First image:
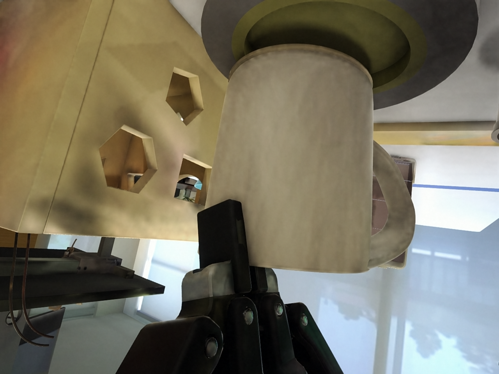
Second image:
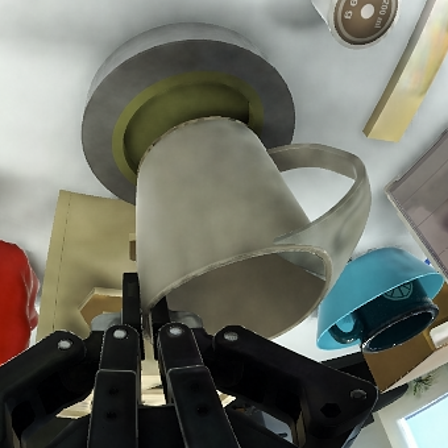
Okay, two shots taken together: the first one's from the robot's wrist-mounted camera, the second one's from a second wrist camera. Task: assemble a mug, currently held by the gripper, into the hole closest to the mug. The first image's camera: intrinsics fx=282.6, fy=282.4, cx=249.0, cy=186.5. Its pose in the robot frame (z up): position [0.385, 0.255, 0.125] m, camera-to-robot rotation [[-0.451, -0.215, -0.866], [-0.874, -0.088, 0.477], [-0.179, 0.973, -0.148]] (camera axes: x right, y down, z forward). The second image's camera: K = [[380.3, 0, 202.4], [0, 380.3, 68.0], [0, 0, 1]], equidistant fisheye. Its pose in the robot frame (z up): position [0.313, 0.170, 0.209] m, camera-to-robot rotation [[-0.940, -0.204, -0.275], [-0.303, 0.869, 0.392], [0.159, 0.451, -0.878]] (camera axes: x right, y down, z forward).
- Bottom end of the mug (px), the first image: x=297, y=88
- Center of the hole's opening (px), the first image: x=321, y=61
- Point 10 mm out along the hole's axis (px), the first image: x=319, y=77
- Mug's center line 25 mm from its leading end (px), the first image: x=293, y=126
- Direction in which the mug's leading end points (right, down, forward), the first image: [0.13, -0.97, 0.19]
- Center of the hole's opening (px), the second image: x=191, y=141
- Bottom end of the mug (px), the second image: x=201, y=172
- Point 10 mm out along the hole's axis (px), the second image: x=193, y=152
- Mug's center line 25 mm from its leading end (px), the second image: x=209, y=198
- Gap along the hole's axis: 9 mm
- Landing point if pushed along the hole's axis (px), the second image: x=199, y=162
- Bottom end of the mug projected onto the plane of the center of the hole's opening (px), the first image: x=300, y=74
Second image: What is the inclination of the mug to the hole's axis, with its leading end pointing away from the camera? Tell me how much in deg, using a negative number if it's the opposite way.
3.6
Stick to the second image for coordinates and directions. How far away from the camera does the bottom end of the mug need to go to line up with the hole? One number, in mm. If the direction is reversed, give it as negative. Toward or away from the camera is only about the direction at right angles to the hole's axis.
-18
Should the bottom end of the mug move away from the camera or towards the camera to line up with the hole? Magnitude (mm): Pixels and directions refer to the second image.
18 mm towards
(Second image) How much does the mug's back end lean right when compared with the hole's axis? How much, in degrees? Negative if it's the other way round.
1.1
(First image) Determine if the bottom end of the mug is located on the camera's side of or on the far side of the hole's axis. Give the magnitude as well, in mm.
15 mm to the far side
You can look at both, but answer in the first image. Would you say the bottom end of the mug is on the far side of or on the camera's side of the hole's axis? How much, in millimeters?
15 mm to the far side
